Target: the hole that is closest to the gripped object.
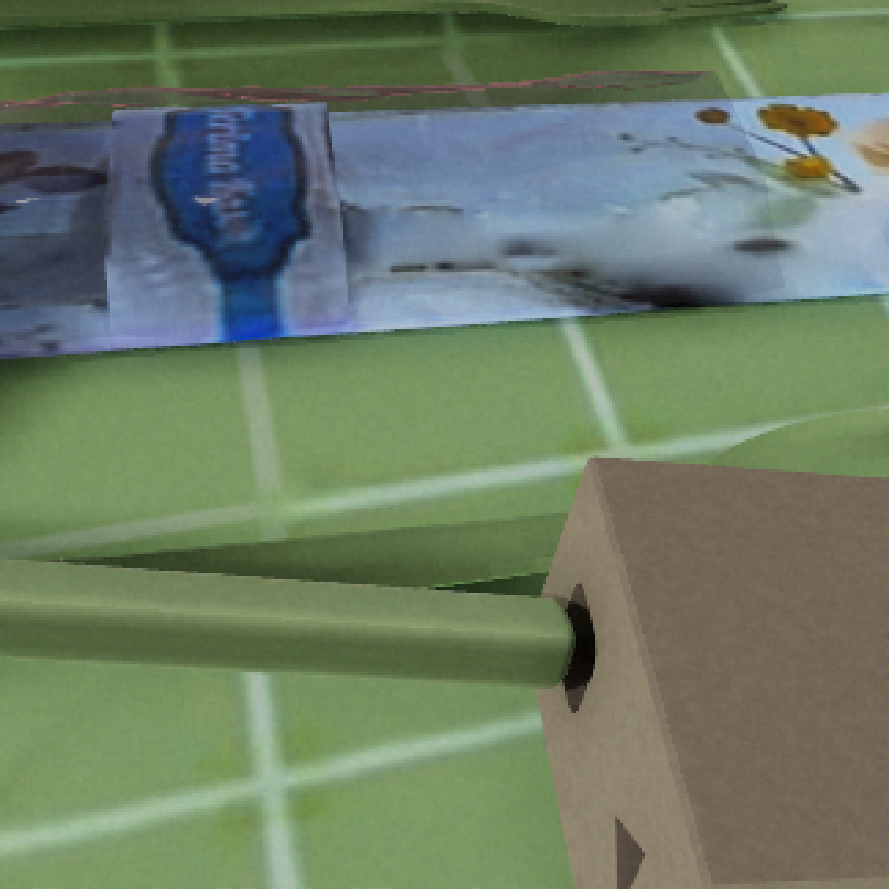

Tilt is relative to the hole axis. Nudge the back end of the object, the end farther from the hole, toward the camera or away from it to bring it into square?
Away from it
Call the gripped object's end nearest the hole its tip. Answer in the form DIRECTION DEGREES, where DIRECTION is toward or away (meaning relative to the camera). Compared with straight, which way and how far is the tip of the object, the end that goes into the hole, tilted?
away 3
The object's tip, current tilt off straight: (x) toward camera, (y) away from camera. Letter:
y
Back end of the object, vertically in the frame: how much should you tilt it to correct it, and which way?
2°, down
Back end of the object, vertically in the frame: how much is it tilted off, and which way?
2°, up
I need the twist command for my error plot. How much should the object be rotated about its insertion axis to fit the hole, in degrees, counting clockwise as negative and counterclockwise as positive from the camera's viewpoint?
-13°
